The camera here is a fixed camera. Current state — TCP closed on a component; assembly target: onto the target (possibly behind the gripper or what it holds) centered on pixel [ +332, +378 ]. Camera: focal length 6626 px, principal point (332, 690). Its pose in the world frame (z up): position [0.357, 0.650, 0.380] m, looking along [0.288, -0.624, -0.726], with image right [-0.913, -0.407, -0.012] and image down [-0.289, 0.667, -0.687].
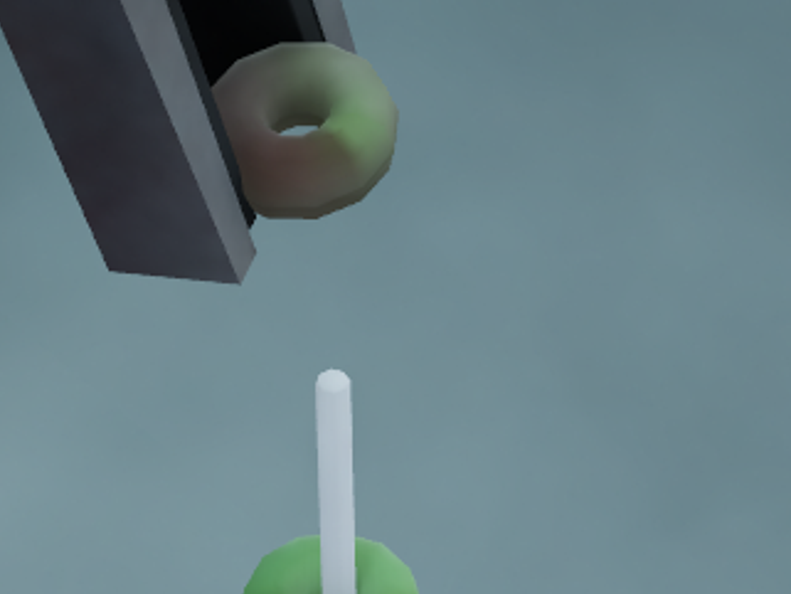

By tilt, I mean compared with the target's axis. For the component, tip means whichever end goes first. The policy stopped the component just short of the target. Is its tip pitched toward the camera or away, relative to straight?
Its tip is pitched away from the camera.
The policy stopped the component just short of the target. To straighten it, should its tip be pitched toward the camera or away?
Its tip should be pitched toward the camera.
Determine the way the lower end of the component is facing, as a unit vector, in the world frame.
[-0.05, -0.10, -0.99]
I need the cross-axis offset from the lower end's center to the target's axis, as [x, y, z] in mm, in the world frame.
[-1.8, -1.8, 0.0]
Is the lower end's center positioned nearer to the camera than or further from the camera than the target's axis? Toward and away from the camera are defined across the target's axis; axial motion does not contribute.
Nearer
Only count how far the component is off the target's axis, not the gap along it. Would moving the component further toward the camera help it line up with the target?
No
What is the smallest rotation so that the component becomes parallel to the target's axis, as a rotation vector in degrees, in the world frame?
[6, -3, 0]
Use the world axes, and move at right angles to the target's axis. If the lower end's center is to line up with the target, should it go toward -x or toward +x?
-x
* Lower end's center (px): (303, 160)
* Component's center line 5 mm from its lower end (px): (297, 121)
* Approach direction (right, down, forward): [0.01, 0.69, 0.73]
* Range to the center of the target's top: 62.4 cm
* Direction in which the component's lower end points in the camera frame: [0.10, 0.63, 0.77]
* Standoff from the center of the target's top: 28.5 mm
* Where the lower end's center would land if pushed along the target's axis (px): (307, 385)
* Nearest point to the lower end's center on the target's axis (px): (329, 152)
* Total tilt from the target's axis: 7°
